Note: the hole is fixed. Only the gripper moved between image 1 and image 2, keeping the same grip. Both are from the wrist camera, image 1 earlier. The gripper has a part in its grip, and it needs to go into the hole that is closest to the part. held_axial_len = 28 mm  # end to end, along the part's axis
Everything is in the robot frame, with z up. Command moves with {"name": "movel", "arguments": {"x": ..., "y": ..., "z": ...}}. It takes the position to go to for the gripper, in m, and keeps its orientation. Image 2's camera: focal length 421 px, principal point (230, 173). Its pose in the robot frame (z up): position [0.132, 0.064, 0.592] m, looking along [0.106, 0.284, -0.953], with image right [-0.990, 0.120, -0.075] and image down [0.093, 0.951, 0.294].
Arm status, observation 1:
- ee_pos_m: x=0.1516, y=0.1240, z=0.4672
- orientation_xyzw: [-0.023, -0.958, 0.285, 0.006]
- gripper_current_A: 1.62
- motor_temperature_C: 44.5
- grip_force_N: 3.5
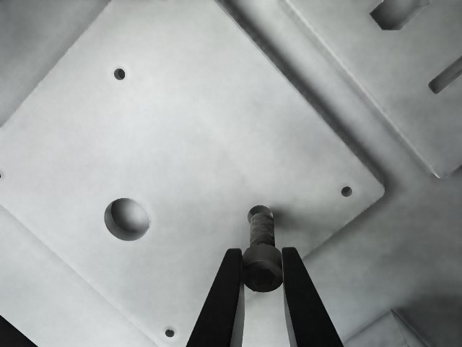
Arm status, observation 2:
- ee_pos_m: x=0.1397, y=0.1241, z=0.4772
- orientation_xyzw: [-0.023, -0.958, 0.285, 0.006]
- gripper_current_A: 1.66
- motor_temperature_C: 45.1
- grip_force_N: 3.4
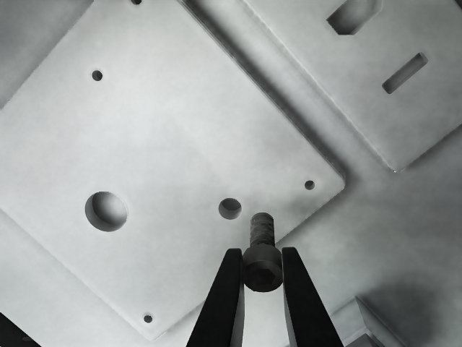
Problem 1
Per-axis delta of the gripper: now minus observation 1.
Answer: x=-0.0119, y=0.0001, z=0.0100
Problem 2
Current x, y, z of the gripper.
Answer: x=0.1397, y=0.1241, z=0.4772
